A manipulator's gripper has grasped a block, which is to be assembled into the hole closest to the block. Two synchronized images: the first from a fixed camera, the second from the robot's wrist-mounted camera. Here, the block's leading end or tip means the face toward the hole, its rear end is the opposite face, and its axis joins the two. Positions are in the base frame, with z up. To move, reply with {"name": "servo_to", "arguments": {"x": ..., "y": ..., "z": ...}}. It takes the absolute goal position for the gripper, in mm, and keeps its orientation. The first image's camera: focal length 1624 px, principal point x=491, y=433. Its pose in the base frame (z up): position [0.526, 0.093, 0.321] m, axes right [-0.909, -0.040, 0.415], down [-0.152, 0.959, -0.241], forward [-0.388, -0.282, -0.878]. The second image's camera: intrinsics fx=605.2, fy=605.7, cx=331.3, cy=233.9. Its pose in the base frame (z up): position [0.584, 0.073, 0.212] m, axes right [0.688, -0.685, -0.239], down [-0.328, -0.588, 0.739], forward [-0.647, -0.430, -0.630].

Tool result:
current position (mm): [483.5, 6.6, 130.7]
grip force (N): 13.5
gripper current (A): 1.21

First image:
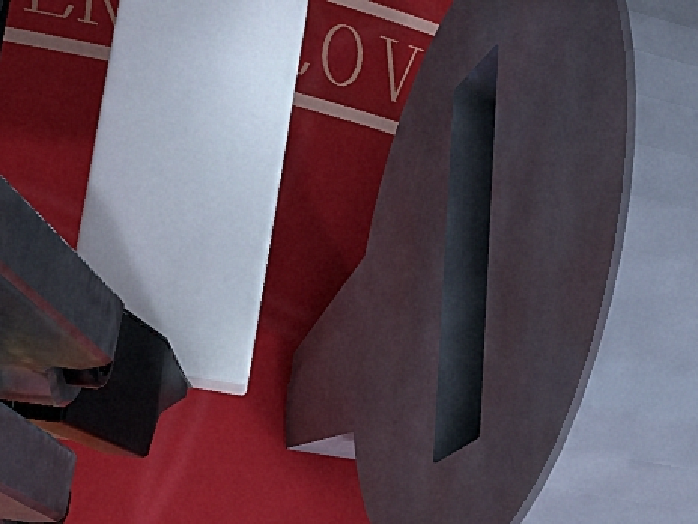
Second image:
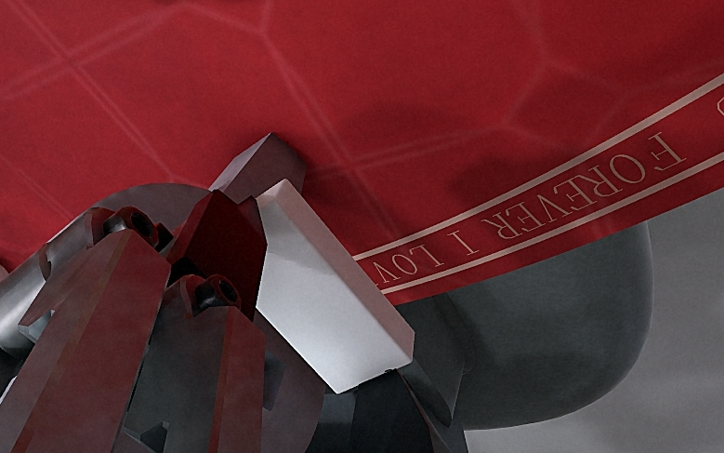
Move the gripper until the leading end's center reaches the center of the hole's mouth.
{"name": "servo_to", "arguments": {"x": 458.5, "y": 9.8, "z": 133.5}}
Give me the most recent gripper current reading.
1.21 A
